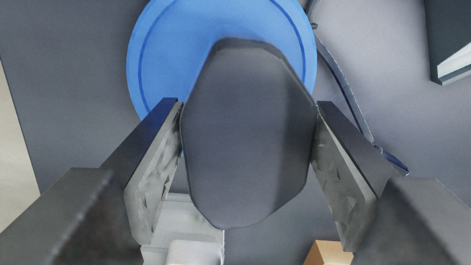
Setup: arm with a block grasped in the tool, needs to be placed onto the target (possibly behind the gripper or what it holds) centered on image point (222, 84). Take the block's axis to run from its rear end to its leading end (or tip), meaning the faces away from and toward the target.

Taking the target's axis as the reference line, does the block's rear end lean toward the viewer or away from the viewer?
Toward

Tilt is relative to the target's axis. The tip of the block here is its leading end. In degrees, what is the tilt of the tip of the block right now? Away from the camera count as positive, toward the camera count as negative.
+2.8°

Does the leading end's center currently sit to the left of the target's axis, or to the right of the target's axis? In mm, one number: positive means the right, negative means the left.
6.1

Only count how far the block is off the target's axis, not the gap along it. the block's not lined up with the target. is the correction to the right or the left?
to the left
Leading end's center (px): (238, 102)
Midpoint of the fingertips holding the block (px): (245, 123)
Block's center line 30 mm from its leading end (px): (246, 136)
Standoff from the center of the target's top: 25.7 mm
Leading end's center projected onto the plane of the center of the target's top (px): (234, 82)
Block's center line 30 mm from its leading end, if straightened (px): (245, 141)
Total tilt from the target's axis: 2.9°
